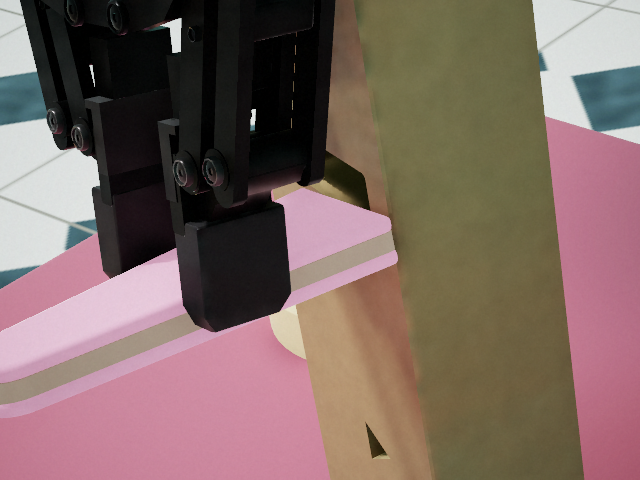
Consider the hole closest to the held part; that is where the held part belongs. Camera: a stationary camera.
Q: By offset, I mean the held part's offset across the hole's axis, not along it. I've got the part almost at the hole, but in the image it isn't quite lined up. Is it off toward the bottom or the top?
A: bottom

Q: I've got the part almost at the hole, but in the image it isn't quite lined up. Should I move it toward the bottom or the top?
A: top

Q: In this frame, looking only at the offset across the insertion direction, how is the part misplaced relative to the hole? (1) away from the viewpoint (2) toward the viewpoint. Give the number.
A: 2

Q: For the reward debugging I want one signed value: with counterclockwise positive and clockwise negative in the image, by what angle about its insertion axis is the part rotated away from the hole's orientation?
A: 8°

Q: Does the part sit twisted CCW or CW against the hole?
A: It sits twisted 8° CCW.

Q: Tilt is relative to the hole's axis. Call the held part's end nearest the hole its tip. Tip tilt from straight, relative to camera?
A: 5° away from the camera.
